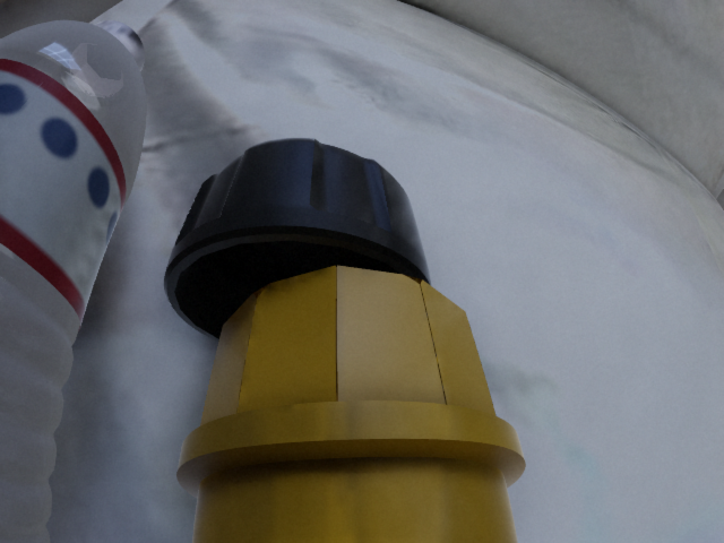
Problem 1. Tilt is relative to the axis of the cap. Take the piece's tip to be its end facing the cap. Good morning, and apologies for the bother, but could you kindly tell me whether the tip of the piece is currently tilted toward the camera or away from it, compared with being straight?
Away
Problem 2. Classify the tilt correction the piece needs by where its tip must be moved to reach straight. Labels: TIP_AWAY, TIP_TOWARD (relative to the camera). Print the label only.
TIP_TOWARD
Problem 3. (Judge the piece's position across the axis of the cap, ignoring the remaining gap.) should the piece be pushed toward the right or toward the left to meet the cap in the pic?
toward the left
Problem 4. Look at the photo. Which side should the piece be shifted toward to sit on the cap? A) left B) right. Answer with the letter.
A
